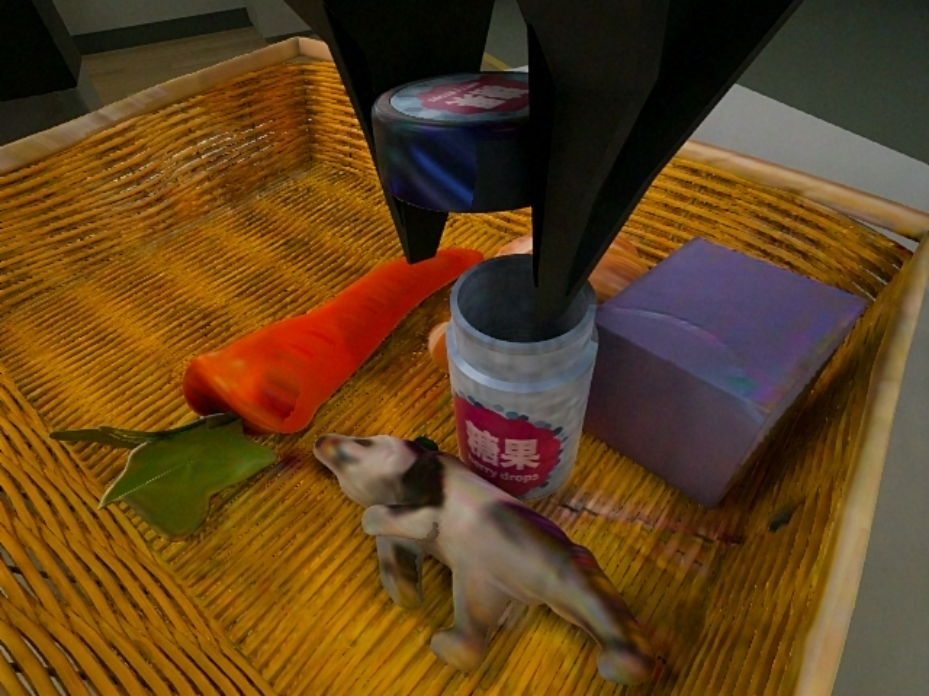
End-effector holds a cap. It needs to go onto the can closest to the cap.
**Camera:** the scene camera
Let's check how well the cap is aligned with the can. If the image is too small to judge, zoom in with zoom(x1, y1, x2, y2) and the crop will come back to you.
zoom(310, 50, 720, 460)
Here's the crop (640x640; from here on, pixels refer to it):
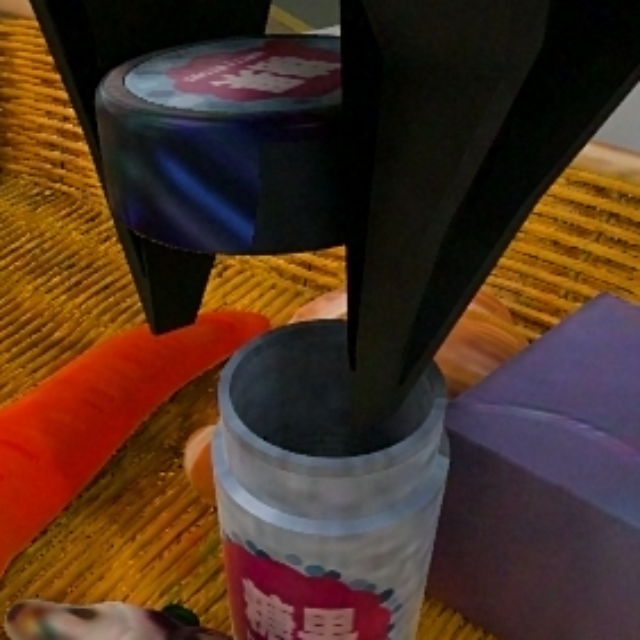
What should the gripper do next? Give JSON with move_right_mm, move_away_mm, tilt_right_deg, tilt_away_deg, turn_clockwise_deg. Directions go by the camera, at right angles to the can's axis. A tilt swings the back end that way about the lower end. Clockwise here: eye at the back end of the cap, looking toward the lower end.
{"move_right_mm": 10.5, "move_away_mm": -9.6, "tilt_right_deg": 0, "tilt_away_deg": -6, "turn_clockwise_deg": 0}
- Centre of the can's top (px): (331, 385)
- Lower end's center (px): (267, 188)
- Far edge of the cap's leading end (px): (272, 137)
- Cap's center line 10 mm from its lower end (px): (265, 122)
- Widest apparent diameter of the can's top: 229 px
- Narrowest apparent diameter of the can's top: 148 px
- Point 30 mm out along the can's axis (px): (336, 232)
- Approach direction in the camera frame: [0.05, 0.70, 0.72]
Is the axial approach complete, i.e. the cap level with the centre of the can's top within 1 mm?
No
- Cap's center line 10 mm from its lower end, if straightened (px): (265, 125)
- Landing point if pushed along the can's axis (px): (272, 352)
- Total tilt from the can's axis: 6 degrees
